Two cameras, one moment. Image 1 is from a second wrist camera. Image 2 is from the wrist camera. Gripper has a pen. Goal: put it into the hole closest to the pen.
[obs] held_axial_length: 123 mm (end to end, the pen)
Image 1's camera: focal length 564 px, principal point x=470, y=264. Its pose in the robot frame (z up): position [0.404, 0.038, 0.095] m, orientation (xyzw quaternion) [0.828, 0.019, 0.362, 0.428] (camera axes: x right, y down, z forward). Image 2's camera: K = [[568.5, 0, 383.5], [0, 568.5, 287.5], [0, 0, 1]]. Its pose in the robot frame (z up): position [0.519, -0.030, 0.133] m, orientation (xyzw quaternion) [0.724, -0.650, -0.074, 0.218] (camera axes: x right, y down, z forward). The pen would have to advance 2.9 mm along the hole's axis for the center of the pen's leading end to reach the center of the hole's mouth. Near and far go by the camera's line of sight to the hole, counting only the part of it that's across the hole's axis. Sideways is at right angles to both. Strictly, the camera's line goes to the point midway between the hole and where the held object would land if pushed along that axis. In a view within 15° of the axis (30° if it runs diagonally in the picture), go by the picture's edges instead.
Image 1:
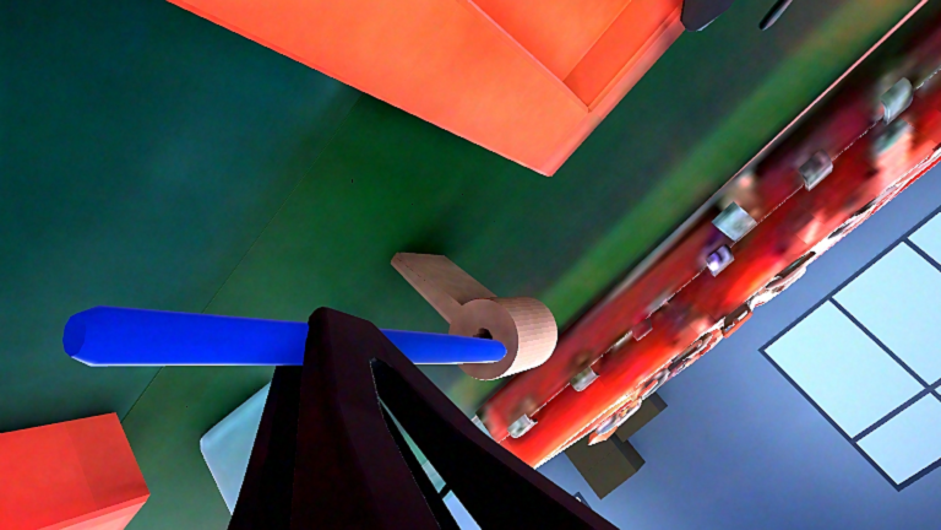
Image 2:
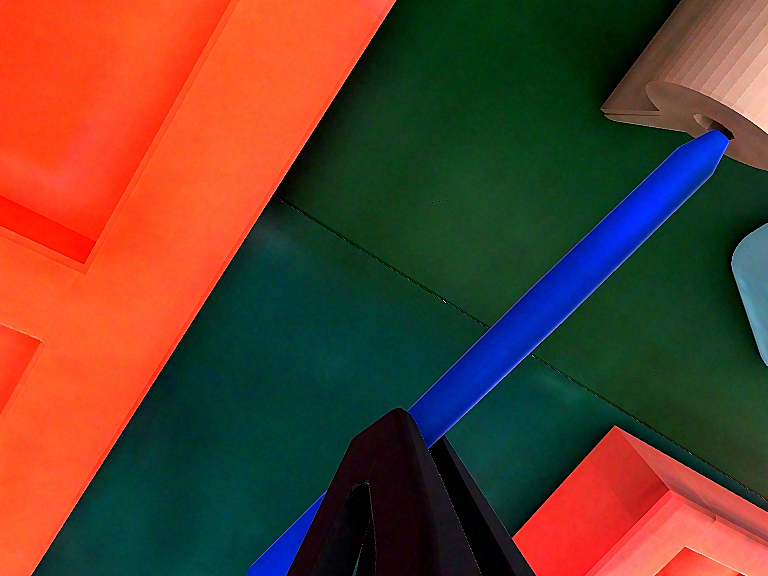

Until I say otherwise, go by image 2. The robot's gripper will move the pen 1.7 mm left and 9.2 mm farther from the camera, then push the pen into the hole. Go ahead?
Not yet. Tilt the pen's back end 7° right, pivoting on its leading end. Then make that move, and push it straight in.
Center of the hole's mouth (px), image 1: x=482, y=339
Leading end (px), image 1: x=502, y=351
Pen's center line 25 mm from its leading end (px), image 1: x=462, y=349
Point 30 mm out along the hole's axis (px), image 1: x=429, y=348
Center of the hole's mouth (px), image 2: x=713, y=127
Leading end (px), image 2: x=720, y=135
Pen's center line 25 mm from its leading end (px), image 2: x=598, y=254
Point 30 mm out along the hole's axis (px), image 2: x=597, y=269
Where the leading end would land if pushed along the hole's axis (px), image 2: x=734, y=119
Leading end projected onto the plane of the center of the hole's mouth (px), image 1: x=506, y=350
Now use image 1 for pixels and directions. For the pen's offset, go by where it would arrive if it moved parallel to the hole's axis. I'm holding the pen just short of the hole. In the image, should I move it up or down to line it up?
up
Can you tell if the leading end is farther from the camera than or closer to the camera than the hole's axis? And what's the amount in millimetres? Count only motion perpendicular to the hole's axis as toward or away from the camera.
8.0 mm closer
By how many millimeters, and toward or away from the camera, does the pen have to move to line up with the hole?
8.0 mm away from the camera.
